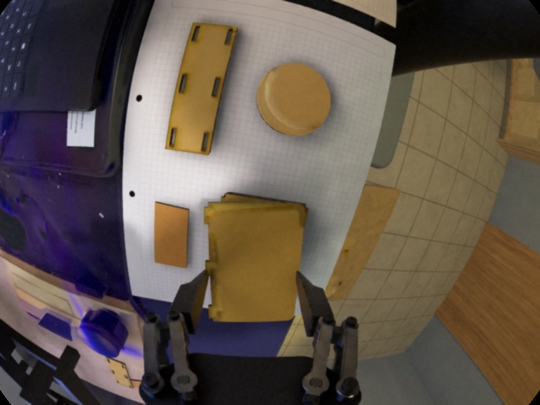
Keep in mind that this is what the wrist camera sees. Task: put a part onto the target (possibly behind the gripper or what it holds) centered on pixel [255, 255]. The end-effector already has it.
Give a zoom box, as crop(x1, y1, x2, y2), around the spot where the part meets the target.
crop(130, 160, 340, 370)
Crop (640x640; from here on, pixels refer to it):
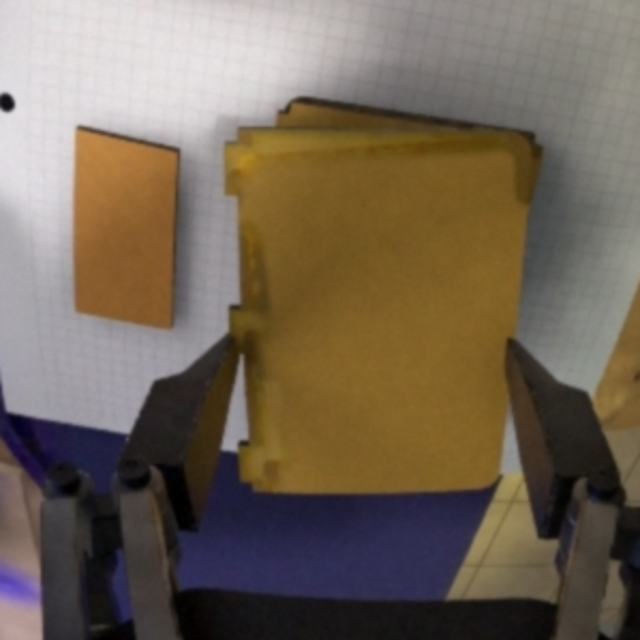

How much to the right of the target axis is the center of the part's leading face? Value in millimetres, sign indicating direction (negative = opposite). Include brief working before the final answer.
Leading end at (373, 329), target at (381, 289)
Gap along the axis ≈ 23.6 mm
Pushed straight on, it lands at (369, 280)
Its miss has a component of 11.2 px to the left
Scale that way ≈ 3.47 px/mm
Offset = 11.2 / 3.47 = 3.2 mm
Answer: -3.2

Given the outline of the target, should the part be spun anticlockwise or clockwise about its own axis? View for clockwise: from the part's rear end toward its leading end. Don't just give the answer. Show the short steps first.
Across its leading end, its midline runs from (231, 324) to (513, 328)
Matched to the target, that would run from (231, 306) to (510, 345)
So it's rolled about 8° anticlockwise
Answer: clockwise

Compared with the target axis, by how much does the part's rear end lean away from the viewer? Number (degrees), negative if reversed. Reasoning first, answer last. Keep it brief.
Leading end at (373, 329)
10 mm back along its center line: (374, 346)
If it were straight, that would be at (374, 352)
The difference has a component of 5.8 px toward the viewer
At about 3.19 px/mm, that's 5.8 / 3.19 = 1.8 mm
Its rear end leans asin(1.8 / 10) = 10° that way, so its leading end points away from the viewer
Answer: -10

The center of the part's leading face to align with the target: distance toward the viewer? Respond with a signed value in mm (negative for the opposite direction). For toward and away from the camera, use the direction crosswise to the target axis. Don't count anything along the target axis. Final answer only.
-3.3

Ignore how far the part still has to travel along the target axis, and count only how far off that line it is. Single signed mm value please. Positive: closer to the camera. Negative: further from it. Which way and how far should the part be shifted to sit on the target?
-3.3

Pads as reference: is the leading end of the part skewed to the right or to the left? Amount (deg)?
Hard to tell from this view: probably between 27° left and 17° right. I'd look again from closer, or from another side.

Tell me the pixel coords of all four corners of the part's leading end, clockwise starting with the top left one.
(226, 121), (530, 131), (495, 484), (243, 483)

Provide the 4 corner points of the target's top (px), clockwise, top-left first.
(278, 98), (549, 143), (461, 427), (242, 404)

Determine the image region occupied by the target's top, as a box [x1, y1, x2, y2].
[242, 98, 549, 427]

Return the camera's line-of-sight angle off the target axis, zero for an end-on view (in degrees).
33°

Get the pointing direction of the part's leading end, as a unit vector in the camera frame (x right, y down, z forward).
[-0.10, -0.16, 0.98]

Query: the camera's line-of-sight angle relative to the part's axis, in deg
26°

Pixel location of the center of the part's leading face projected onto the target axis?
(386, 338)
